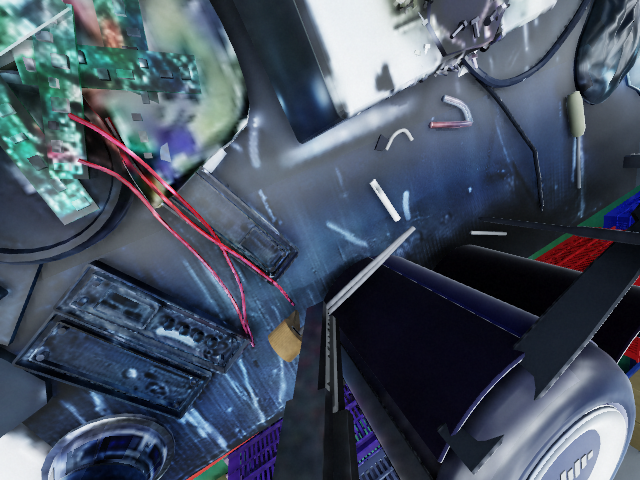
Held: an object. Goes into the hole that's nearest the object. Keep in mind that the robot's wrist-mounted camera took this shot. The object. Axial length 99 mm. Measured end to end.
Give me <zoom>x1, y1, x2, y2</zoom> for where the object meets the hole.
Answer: <zoom>260, 280, 360, 380</zoom>
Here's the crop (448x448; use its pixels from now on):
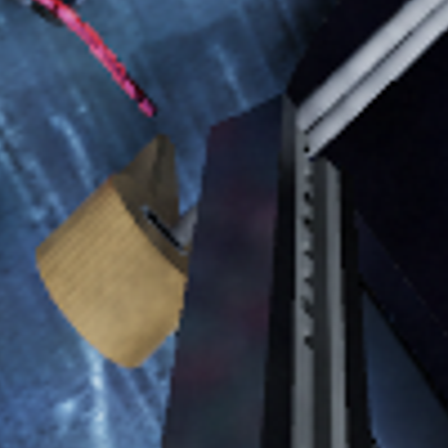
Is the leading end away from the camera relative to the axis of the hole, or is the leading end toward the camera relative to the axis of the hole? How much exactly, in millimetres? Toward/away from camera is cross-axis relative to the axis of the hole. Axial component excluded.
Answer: Unclear from this view: probably between 11 mm toward and 1 mm away. A closer look or another angle would help.
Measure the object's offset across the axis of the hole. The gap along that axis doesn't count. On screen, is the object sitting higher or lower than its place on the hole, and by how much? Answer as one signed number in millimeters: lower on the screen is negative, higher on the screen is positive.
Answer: -3 mm
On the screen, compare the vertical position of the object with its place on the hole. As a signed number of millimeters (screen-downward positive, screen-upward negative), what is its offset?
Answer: +3 mm
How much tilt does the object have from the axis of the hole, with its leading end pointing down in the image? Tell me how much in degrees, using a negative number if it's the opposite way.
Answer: -1
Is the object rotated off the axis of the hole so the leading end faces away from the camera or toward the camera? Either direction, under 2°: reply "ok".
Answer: Away
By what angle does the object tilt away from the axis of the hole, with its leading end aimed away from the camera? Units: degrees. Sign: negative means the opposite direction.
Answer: +4
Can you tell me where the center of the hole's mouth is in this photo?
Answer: (163, 230)
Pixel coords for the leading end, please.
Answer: (185, 244)
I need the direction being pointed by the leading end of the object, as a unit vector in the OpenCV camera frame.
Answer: [-0.73, 0.69, -0.02]
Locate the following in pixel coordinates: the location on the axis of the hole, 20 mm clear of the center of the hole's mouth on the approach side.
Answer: (264, 130)
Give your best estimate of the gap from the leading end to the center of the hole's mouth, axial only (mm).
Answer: 1 mm
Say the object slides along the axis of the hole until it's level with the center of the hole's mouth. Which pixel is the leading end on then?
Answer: (177, 251)
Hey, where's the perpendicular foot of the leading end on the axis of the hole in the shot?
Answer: (170, 223)
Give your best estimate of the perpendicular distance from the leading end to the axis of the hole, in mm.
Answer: 4 mm
